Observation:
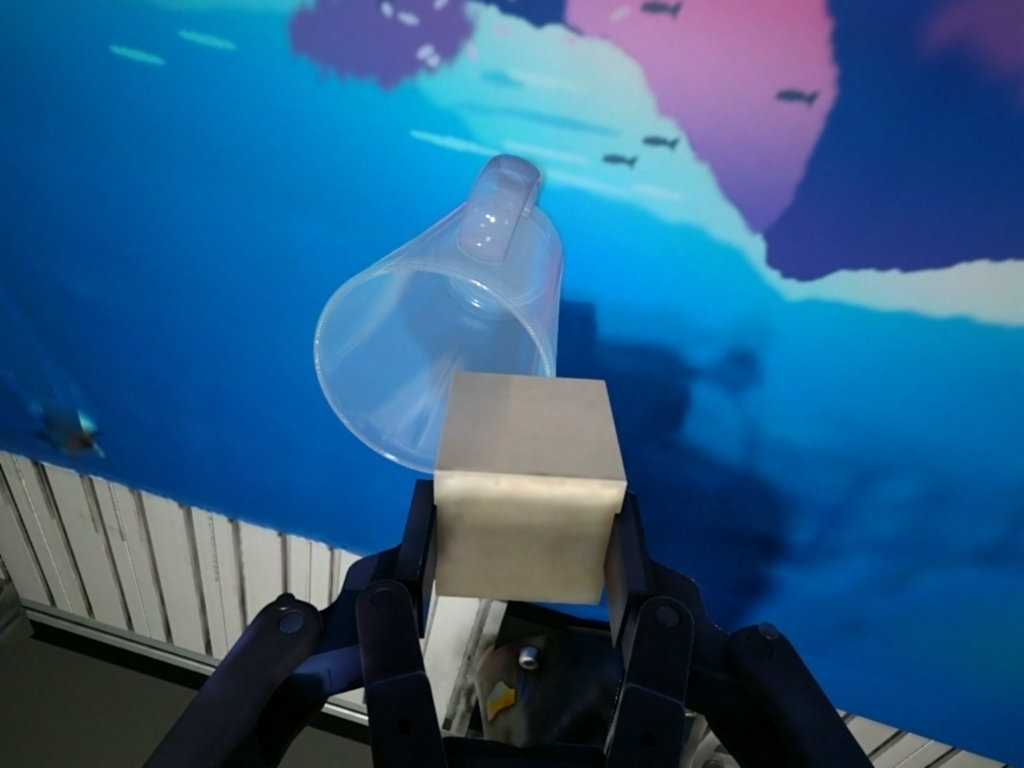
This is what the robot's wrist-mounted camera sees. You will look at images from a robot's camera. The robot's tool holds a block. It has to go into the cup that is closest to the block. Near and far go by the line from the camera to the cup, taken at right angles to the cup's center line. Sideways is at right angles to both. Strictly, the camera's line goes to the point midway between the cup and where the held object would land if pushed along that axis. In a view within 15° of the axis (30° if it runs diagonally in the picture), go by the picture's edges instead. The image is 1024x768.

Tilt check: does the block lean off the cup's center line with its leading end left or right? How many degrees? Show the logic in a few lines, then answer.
Leading end at (523, 435)
50 mm back along its center line: (523, 545)
If it were straight, that would be at (493, 543)
The difference has a component of 28.5 px right
At about 3.53 px/mm, that's 28.5 / 3.53 = 8.1 mm
Its back end leans asin(8.1 / 50) = 9° that way, so its leading end points left
Answer: 9° left

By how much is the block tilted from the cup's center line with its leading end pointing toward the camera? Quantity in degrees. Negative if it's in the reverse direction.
-4

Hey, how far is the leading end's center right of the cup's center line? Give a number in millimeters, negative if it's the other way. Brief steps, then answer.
Leading end at (523, 435), cup at (430, 382)
Gap along the axis ≈ 9.1 mm
Pushed straight in, it lands at (527, 420)
Its miss has a component of 104.7 px right
Scale that way ≈ 2.75 px/mm
Offset = 104.7 / 2.75 = 38.1 mm
Answer: 38.1

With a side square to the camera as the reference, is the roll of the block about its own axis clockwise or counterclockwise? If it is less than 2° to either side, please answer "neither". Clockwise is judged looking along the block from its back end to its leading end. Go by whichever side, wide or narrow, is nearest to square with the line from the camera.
Clockwise

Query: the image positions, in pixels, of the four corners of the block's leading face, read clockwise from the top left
(452, 369), (605, 379), (585, 492), (451, 484)

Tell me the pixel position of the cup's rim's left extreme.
(318, 336)
